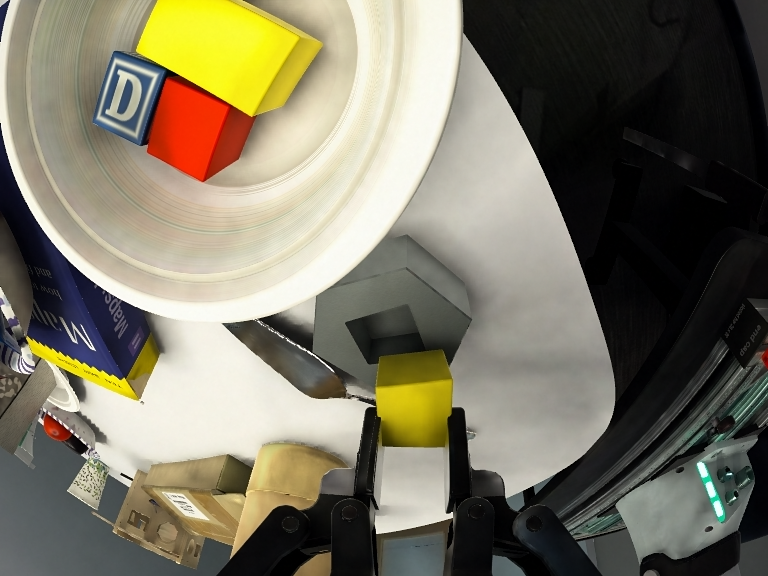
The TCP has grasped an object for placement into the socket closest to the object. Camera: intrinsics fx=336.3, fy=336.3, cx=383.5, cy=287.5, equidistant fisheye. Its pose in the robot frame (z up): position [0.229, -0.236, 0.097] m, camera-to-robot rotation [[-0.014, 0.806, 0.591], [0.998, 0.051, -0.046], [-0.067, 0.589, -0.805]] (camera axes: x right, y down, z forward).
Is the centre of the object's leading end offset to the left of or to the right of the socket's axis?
Right
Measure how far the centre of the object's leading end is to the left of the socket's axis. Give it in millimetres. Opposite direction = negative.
-11.7
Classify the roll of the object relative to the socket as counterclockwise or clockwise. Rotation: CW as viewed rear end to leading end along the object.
Clockwise
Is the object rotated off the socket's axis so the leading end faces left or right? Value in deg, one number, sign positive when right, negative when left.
-1
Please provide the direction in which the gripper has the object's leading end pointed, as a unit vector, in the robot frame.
[0.42, -0.02, -0.91]
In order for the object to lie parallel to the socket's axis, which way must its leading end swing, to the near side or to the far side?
Near side
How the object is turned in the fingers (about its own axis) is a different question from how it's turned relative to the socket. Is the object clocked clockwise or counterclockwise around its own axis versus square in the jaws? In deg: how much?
Counterclockwise, 1°
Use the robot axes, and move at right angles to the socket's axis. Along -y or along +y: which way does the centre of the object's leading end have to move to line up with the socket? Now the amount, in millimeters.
-y, 11.9 mm
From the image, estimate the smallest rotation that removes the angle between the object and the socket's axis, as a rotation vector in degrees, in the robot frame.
[1, 25, 0]
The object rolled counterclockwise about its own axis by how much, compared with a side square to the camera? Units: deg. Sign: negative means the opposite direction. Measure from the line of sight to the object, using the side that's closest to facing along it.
-3
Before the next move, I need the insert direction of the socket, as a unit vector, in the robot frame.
[0.00, 0.00, -1.00]
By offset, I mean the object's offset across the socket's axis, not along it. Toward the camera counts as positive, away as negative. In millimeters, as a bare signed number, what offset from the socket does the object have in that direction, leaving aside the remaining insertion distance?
-16.5
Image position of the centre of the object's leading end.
(411, 382)
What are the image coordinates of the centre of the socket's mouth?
(387, 338)
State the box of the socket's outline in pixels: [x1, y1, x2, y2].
[345, 304, 426, 364]
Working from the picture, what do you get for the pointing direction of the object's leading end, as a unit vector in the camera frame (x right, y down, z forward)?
[0.04, -0.20, 0.98]
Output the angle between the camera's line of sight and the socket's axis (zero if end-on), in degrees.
45°
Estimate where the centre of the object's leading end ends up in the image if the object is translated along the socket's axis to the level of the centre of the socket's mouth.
(412, 364)
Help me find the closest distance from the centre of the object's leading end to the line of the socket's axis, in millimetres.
20.2 mm
